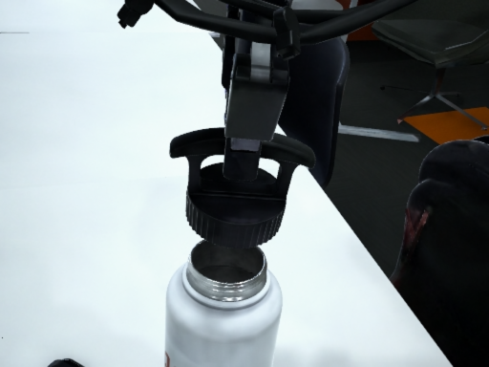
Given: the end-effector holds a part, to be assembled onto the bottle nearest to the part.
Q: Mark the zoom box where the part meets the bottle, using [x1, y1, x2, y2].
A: [140, 150, 320, 330]
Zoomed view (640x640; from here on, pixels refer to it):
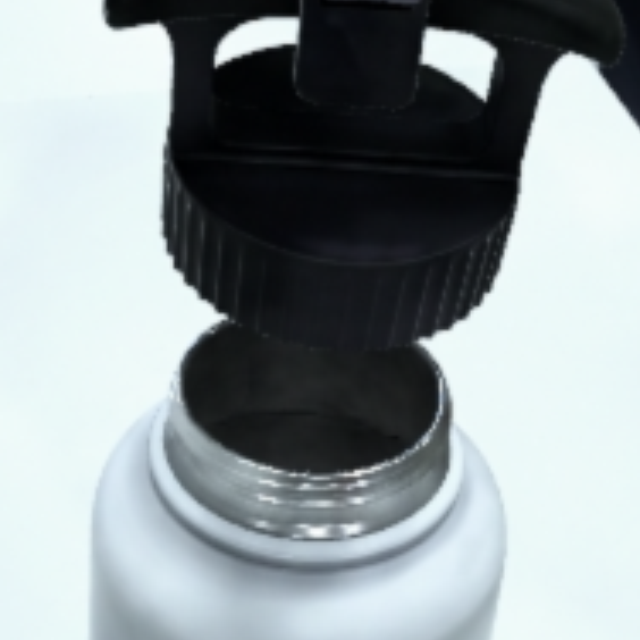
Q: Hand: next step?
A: Tilt the part's upper end 3 deg left and 6 deg away from the camera, pivoting on its bottom. Move the part 1.2 mm left. Then guide it straight on.
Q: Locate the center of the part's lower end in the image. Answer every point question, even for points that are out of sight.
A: (332, 233)
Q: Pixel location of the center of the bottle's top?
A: (312, 384)
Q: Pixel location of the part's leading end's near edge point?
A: (320, 351)
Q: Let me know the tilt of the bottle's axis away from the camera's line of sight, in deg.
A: 51 deg
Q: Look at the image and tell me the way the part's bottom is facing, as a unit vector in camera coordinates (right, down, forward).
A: [-0.13, 0.79, 0.60]
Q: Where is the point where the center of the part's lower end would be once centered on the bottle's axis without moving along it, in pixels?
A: (326, 234)
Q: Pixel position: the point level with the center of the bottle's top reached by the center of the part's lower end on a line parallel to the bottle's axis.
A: (318, 383)
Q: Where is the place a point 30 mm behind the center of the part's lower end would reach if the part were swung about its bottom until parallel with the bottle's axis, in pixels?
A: (343, 104)
